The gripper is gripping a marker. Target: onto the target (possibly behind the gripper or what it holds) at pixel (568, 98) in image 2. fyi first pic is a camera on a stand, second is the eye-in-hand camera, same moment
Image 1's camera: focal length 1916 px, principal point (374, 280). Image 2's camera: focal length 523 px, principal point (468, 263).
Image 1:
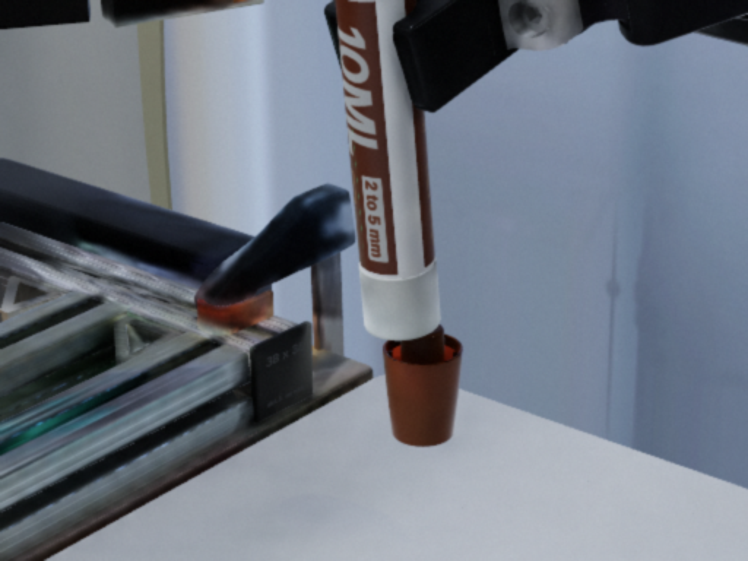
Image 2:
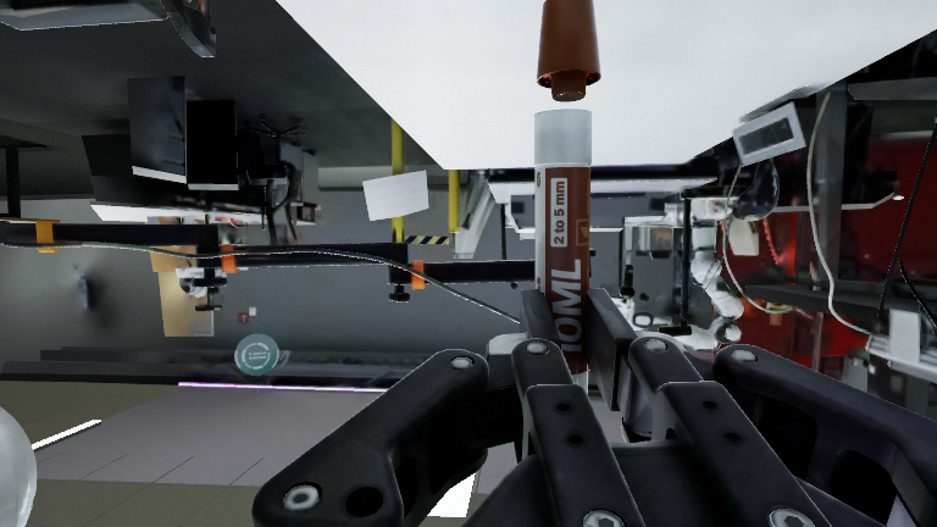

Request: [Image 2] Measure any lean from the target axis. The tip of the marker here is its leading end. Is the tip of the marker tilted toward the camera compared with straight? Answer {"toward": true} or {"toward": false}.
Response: {"toward": true}
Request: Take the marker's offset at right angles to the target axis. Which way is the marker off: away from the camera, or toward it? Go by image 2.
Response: away
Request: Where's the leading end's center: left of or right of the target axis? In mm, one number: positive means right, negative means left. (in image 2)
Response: -1.8
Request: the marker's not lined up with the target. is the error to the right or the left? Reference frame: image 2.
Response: to the left
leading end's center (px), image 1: (402, 322)
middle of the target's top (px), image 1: (422, 327)
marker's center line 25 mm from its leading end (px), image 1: (394, 225)
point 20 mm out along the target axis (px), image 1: (422, 248)
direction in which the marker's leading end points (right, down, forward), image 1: [0.08, 0.88, 0.46]
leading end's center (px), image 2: (562, 113)
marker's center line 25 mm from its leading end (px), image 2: (562, 194)
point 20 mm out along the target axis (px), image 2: (569, 165)
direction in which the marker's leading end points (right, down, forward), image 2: [-0.02, -0.99, -0.13]
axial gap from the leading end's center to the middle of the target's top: 3.0 mm
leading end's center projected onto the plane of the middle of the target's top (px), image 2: (562, 103)
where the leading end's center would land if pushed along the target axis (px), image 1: (402, 333)
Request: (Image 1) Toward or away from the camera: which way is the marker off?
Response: Toward the camera
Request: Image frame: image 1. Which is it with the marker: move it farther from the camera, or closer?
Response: Move it farther from the camera, 3.7 mm.
